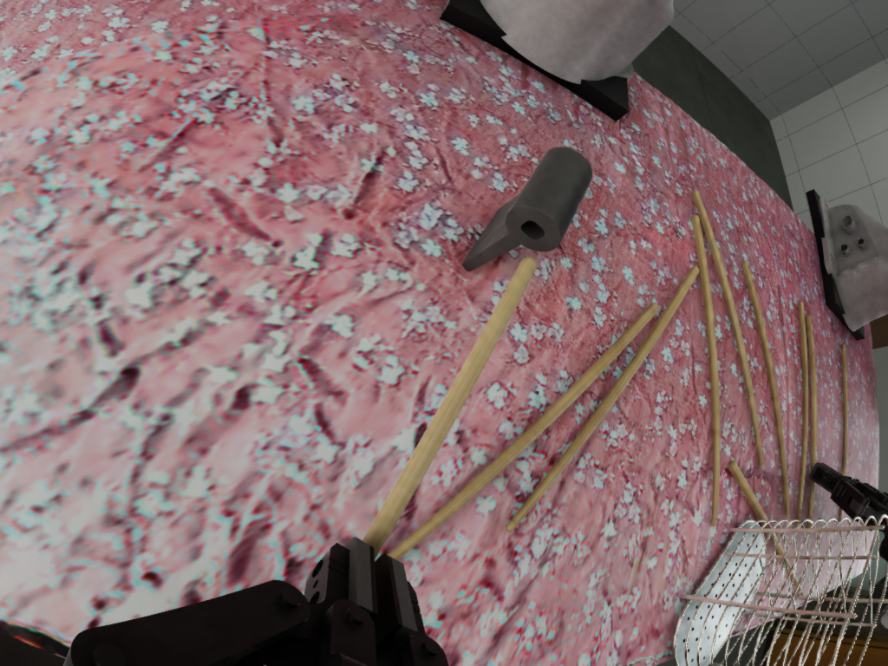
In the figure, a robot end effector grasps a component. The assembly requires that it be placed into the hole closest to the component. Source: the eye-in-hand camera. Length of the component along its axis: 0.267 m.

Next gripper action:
Move the component 0.0058 m to the left and 0.0085 m toward the viewer. Then push it straight in.

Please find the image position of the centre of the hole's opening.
(532, 230)

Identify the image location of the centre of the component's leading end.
(531, 259)

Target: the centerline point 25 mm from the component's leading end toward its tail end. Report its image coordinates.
(509, 301)

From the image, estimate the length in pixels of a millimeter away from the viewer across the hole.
1.4

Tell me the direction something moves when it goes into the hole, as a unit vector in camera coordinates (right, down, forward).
[0.48, -0.78, 0.40]

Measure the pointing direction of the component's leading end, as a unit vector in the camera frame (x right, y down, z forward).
[0.47, -0.78, 0.41]

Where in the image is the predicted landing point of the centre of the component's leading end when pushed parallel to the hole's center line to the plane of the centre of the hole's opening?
(538, 247)

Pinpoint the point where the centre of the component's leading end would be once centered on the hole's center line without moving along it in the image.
(525, 243)

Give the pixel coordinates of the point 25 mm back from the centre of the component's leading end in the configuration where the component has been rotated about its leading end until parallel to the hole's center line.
(508, 301)
